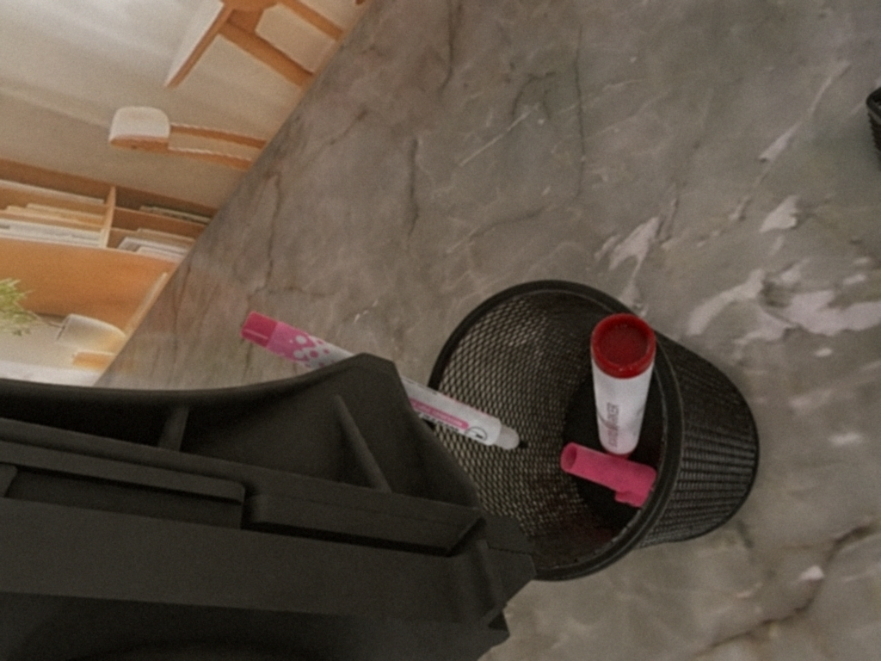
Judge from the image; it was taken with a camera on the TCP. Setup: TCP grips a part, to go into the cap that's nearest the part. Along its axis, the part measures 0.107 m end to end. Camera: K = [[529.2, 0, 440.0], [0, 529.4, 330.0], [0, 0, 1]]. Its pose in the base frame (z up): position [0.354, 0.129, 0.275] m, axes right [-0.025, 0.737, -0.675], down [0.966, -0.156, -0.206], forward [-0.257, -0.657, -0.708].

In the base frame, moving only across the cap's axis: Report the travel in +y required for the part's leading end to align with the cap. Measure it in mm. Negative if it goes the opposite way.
0.4
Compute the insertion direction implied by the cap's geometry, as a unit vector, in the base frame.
[0.25, 0.43, -0.87]
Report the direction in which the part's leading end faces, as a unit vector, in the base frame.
[0.31, 0.39, -0.87]
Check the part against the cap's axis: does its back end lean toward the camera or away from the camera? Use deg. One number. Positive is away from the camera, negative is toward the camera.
-1
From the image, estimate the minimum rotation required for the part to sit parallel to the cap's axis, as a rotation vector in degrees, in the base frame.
[2, 3, 2]
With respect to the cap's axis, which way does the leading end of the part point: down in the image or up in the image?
down
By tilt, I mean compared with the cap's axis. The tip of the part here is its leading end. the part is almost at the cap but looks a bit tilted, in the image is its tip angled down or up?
its tip is angled down.
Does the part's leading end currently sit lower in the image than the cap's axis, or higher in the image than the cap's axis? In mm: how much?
lower, 1.7 mm
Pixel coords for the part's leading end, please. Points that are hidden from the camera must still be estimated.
[528, 447]
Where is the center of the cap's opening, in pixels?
[568, 456]
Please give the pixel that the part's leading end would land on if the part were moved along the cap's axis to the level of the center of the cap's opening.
[567, 461]
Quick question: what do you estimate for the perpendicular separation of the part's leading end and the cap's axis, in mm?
1.7 mm
